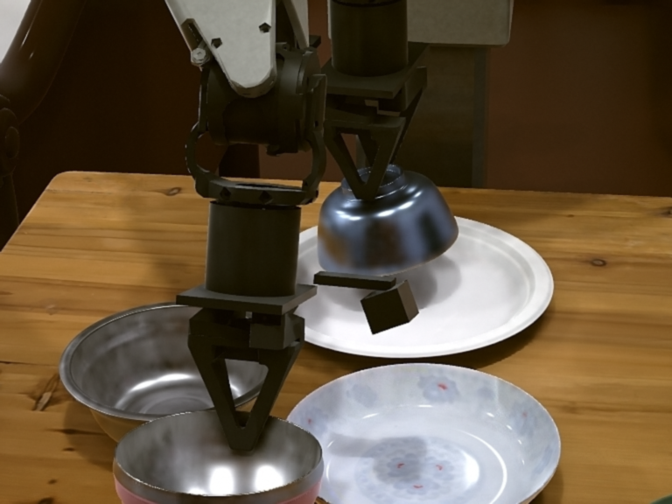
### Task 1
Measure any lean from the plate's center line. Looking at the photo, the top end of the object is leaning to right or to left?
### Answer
left
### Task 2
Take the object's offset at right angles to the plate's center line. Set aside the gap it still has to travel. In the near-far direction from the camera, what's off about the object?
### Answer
It's too far from the camera.
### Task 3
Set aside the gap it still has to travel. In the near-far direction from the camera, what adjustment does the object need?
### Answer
Move it nearer the camera.
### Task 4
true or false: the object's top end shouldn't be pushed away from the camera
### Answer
true
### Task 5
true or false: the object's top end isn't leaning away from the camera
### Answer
false
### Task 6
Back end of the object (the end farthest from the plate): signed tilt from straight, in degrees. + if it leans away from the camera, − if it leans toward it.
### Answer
3°
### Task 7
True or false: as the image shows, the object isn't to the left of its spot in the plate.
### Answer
False
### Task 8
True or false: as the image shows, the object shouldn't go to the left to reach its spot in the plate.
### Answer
True
